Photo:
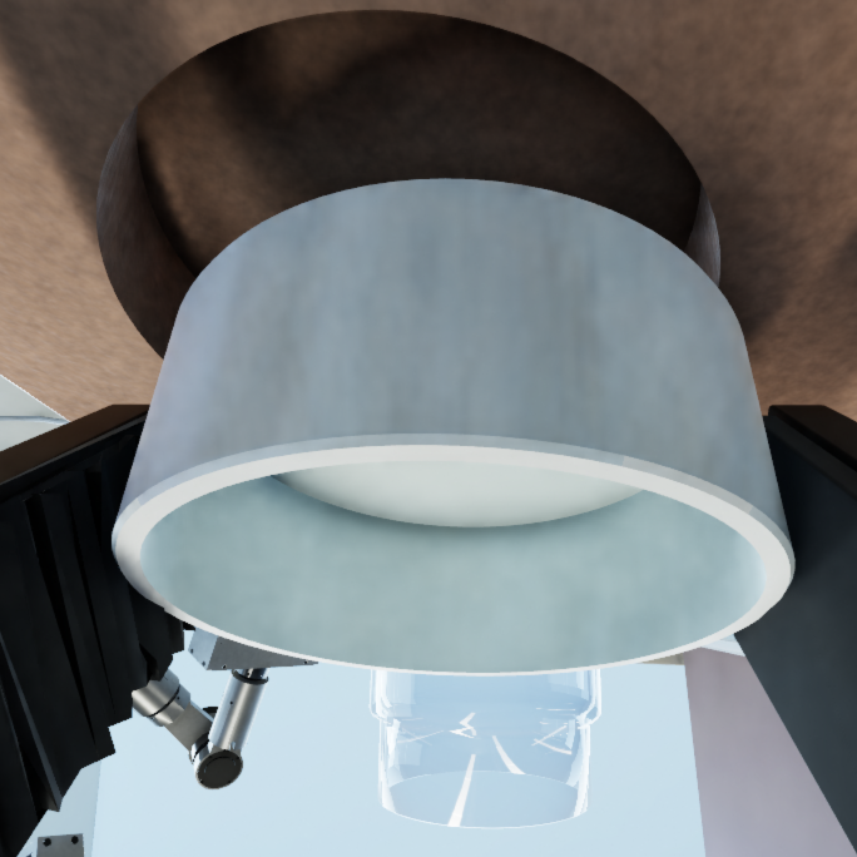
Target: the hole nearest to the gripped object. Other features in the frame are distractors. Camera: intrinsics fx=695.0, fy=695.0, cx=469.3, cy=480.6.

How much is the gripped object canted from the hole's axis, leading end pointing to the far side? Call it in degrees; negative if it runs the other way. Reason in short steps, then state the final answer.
If it were straight, the gripped object would be seen about 55° from end-on
It's seen about 55° from end-on
Its tail end leans 55 - 55 = 0°
Answer: 0

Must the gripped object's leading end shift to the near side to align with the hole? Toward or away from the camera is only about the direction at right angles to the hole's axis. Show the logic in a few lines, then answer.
Leading end at (460, 399), hole at (414, 321)
Gap along the axis ≈ 6.7 mm
Pushed straight in, it lands at (462, 358)
Its miss has a component of 32.5 px to the far side
Scale that way ≈ 5.1 px/mm
Offset = 32.5 / 5.1 = 6.4 mm
Answer: Yes

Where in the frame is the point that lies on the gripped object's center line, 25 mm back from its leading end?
(452, 585)

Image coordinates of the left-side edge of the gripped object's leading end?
(188, 380)

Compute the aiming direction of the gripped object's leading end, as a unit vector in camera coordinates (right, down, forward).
[0.03, -0.88, 0.47]

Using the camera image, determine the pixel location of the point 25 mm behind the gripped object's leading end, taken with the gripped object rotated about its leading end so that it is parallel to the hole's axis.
(451, 585)

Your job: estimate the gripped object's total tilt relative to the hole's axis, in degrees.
1°
